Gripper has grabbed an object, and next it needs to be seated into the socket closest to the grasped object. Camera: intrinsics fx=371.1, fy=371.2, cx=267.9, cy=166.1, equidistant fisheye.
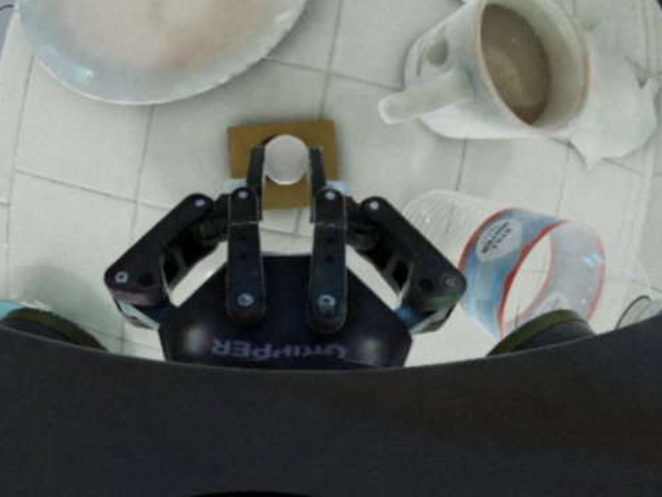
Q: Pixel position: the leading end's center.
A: x=285, y=161
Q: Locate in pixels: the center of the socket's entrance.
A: x=279, y=158
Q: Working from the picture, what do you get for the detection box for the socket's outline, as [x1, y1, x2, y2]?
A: [255, 134, 303, 183]
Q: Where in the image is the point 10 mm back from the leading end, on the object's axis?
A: x=285, y=159
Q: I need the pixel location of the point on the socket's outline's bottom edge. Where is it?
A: x=279, y=183
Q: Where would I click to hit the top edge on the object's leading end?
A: x=285, y=138
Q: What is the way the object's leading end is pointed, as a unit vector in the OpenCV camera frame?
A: [0.02, 0.08, 1.00]
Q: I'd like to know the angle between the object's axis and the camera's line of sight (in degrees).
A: 6 degrees
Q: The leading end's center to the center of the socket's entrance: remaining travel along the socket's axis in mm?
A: Unclear when looking along the axis: roughly 13 to 37 mm. A side view would help.
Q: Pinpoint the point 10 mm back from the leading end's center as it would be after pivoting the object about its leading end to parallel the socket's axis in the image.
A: x=286, y=161
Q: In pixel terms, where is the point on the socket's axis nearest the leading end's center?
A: x=281, y=160
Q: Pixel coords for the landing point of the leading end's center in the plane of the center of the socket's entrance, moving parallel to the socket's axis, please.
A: x=283, y=159
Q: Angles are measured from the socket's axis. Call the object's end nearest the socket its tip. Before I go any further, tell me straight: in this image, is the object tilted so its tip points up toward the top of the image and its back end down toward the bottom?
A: No
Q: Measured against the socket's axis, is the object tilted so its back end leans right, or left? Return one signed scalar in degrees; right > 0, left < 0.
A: -1
